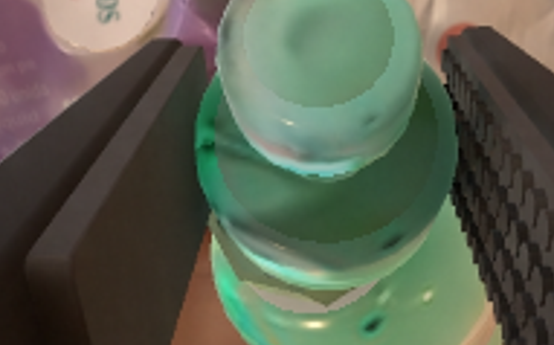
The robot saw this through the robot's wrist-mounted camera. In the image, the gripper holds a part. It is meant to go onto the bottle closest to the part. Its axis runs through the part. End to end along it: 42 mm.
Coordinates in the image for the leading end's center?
(329, 178)
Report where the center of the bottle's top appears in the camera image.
(290, 204)
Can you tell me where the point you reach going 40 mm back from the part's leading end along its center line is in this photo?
(319, 47)
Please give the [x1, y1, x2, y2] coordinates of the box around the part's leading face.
[215, 71, 442, 290]
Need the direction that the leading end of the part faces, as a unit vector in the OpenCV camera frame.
[-0.01, 0.16, 0.99]
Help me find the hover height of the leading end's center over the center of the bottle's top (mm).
4.9 mm
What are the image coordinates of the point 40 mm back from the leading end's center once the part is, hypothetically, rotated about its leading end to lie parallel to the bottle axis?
(216, 52)
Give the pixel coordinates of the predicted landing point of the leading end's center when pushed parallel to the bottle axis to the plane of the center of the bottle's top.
(337, 187)
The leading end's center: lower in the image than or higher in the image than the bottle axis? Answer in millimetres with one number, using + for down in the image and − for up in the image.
-2.2
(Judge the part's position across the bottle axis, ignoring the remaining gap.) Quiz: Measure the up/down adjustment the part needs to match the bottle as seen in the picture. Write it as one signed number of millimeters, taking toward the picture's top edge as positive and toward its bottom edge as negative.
-2.2 mm
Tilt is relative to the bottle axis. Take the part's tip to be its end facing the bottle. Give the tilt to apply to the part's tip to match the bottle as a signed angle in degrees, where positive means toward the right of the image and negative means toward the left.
+14°
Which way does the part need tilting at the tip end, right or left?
Right
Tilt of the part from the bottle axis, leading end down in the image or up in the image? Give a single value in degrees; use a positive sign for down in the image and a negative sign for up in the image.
0
